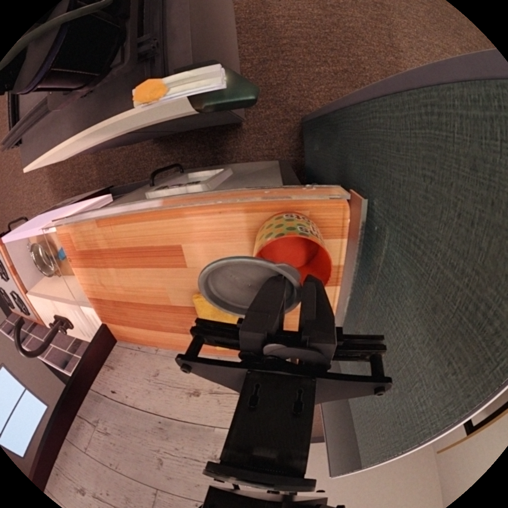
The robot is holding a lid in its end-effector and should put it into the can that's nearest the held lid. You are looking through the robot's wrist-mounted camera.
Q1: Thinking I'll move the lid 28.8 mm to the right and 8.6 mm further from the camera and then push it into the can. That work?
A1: Not yet. Tilt the lid's rear end 16.2 deg nearer to the camera, pivoting on its leading end. Then make that move, and push it straight in.

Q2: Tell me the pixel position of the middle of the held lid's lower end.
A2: (250, 286)

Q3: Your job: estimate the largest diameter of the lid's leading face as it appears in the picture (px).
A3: 87 px

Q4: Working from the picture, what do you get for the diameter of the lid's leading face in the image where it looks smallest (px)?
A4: 51 px

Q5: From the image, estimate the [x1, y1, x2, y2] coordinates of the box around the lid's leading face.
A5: [208, 256, 294, 308]

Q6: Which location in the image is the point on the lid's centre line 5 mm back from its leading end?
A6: (249, 292)

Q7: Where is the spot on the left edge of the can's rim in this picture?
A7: (252, 271)

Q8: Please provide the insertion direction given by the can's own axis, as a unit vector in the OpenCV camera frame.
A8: [0.09, -0.49, 0.87]

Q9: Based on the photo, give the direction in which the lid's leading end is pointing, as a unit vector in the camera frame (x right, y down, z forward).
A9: [0.11, -0.71, 0.69]

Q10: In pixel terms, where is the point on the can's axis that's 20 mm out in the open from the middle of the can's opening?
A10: (293, 289)

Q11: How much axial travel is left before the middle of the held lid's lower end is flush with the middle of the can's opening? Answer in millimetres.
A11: 29.0 mm

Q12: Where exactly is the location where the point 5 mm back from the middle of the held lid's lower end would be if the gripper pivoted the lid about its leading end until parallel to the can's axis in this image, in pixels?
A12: (249, 290)

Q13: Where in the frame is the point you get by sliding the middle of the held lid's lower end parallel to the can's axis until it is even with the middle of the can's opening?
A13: (254, 262)

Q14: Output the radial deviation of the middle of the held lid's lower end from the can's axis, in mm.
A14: 30.1 mm
